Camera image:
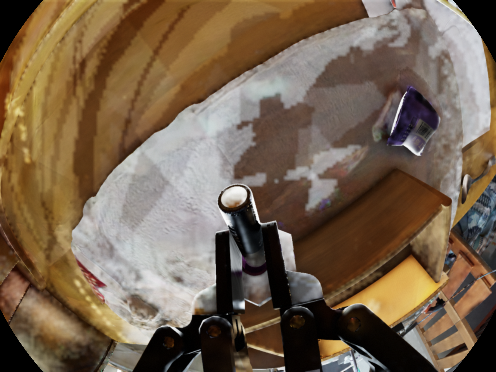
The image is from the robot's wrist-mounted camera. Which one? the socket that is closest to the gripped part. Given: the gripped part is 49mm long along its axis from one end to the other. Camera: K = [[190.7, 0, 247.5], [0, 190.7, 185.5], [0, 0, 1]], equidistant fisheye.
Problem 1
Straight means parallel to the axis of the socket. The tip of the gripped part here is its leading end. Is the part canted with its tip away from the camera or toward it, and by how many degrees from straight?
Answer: Tip toward the camera, 9.3°
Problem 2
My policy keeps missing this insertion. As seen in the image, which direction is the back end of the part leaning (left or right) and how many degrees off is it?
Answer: Left, 3.1 degrees
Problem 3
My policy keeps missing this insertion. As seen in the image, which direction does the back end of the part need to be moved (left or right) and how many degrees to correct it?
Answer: Right, 3.1 degrees
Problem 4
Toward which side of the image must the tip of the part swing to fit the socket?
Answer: Left
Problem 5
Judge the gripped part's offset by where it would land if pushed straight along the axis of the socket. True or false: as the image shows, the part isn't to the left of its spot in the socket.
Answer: True
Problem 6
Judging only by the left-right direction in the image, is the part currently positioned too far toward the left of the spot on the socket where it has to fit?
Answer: No
